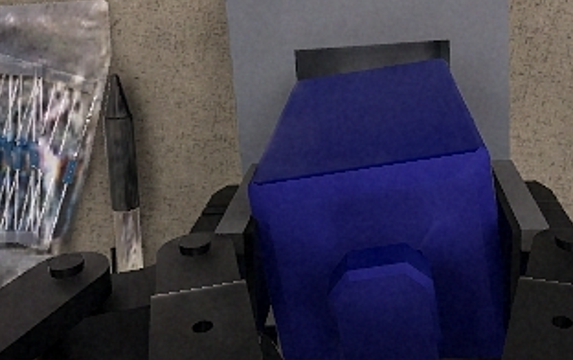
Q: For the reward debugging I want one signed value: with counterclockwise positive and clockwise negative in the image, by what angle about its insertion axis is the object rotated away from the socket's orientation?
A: 6°
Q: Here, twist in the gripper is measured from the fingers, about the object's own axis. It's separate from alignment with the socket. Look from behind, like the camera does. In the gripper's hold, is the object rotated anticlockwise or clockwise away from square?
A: It's rotated anticlockwise by 8 degrees.
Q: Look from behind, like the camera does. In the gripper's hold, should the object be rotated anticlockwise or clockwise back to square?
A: It should be rotated clockwise by 8 degrees.
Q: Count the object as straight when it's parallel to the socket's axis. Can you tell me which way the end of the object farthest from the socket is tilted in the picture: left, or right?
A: Left
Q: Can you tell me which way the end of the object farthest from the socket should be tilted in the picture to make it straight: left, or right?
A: Right
